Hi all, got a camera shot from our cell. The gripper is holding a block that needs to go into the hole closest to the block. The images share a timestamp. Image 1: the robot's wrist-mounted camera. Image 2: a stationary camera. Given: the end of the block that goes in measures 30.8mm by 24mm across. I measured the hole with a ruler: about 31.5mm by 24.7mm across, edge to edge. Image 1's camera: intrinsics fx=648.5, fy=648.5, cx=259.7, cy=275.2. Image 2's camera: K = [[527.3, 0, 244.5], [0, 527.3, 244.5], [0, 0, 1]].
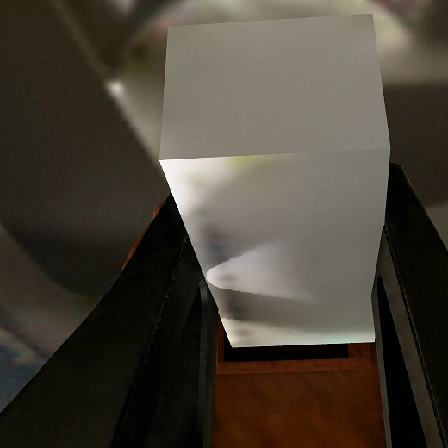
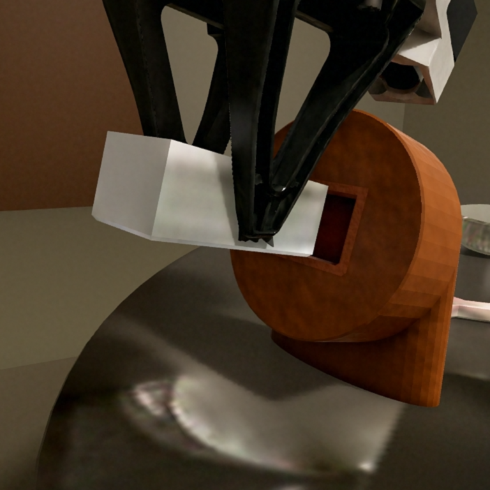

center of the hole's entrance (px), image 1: [284, 309]
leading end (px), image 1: [300, 293]
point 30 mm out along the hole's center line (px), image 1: [282, 255]
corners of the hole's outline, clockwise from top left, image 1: [218, 265], [347, 260], [355, 358], [217, 362]
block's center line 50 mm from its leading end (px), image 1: [297, 155]
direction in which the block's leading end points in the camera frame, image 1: [0.06, 0.45, 0.89]
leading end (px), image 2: [285, 213]
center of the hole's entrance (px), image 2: [311, 222]
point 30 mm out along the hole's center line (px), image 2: [254, 206]
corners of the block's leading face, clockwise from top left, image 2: [261, 174], [328, 186], [311, 258], [246, 238]
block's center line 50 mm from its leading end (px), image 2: [171, 191]
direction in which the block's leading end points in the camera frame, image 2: [0.69, 0.08, 0.72]
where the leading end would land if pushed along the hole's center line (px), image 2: [303, 219]
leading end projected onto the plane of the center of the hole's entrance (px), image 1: [299, 310]
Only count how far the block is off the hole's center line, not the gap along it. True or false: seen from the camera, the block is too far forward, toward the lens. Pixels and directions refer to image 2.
False
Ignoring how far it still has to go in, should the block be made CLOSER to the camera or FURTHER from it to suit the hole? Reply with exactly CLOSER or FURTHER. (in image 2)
CLOSER
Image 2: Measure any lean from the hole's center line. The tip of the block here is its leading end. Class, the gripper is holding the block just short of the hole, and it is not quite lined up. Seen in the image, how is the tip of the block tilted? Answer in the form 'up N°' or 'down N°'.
up 3°
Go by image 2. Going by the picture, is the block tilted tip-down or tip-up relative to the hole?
tip-up
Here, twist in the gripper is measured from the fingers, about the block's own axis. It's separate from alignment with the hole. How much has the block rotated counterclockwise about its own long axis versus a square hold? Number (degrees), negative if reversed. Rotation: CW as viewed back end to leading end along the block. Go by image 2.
1
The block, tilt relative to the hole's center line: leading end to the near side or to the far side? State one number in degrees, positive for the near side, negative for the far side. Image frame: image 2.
-1
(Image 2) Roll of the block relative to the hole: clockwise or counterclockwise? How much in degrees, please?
0°
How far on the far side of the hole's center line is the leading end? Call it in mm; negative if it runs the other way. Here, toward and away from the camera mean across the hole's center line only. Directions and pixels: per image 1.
0
